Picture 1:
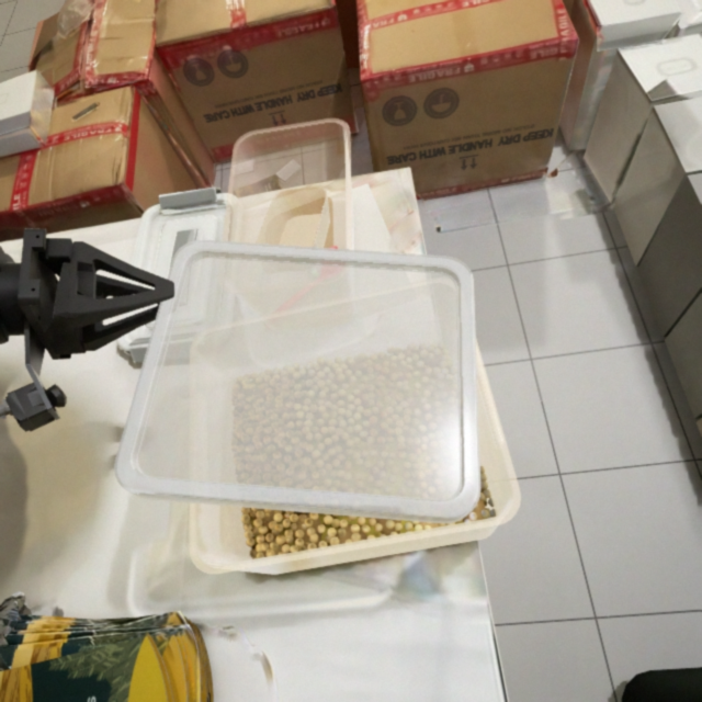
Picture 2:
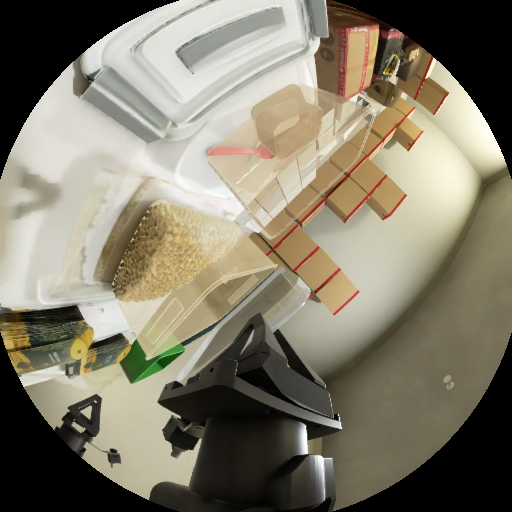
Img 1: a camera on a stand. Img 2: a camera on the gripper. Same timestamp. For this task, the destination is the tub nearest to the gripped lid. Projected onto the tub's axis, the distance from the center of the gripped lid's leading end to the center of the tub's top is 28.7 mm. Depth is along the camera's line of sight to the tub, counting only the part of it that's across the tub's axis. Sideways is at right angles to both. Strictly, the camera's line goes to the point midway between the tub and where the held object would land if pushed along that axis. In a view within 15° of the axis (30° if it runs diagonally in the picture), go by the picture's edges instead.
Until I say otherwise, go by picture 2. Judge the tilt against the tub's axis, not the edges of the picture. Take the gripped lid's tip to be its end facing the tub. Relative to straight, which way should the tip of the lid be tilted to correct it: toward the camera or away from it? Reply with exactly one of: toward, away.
away

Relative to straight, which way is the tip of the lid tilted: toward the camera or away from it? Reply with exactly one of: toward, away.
toward

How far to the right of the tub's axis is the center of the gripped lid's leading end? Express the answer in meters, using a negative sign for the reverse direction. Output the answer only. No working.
0.0177

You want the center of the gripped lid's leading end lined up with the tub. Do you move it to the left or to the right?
Left

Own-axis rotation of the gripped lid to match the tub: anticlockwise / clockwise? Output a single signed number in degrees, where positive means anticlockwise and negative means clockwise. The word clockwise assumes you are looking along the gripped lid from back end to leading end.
13

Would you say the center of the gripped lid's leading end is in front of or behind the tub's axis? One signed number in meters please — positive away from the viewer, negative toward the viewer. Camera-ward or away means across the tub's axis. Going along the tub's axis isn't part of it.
-0.0236

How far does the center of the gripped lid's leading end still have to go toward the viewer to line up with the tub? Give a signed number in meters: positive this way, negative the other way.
-0.0236

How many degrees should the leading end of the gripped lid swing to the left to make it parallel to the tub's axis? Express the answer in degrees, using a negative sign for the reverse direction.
-5
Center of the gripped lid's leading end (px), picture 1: (311, 370)
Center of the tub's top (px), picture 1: (335, 411)
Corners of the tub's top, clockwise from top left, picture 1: (189, 330), (457, 271), (529, 520), (188, 579)
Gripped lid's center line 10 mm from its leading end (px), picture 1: (310, 365)
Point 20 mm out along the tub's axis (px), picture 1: (329, 403)
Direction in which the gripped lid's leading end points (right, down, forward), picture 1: [-0.01, 0.45, 0.89]
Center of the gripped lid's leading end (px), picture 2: (237, 315)
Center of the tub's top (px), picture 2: (220, 309)
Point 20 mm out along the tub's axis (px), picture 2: (227, 318)
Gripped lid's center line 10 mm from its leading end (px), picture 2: (241, 319)
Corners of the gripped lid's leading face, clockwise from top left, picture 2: (215, 326), (281, 265), (302, 278), (162, 392)
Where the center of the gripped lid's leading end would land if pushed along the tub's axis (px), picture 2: (226, 301)
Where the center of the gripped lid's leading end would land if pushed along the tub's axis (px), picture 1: (319, 384)

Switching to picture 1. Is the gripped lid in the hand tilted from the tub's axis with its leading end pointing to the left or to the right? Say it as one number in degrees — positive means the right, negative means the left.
-10

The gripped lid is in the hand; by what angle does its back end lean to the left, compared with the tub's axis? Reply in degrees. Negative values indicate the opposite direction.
-10
